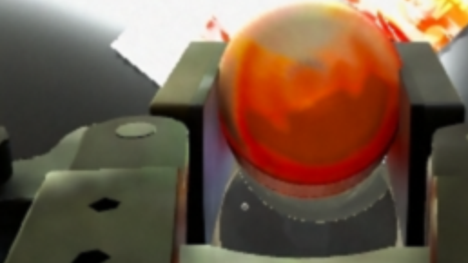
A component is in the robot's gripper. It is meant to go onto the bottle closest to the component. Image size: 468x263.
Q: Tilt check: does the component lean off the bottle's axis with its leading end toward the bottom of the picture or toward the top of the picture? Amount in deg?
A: 3° up
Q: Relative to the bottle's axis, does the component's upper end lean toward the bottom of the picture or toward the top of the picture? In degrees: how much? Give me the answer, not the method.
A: 3° down
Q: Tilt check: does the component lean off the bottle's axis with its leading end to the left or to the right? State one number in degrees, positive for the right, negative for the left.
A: 0
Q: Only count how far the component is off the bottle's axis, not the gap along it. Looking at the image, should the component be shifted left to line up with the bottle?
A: No
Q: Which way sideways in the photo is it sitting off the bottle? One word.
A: left
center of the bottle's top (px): (319, 128)
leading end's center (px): (309, 108)
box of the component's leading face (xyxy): [221, 24, 397, 199]
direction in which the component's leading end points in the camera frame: [-0.02, 0.36, 0.93]
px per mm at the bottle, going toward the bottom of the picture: 5.4
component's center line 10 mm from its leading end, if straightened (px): (310, 92)
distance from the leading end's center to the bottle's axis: 2.0 mm
